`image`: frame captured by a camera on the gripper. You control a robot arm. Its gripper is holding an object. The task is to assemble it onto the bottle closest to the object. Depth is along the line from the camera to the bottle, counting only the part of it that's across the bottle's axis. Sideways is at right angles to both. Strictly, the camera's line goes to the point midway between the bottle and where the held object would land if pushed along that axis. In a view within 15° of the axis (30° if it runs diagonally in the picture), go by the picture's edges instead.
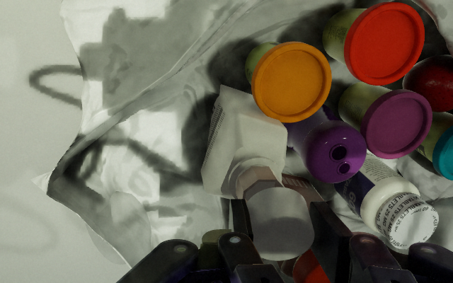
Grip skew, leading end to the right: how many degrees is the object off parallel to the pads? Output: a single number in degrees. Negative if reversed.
0
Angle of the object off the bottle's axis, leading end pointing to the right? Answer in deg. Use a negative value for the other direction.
12
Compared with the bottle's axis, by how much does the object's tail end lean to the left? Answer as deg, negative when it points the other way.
12
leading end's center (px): x=275, y=210
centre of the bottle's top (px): x=264, y=199
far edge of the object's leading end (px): x=285, y=230
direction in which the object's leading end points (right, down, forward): [-0.02, -0.56, 0.83]
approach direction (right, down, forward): [-0.17, -0.40, 0.90]
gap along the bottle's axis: 10.9 mm
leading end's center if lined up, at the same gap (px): x=270, y=212
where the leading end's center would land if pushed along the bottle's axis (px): x=269, y=198
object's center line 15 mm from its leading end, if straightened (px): x=285, y=230
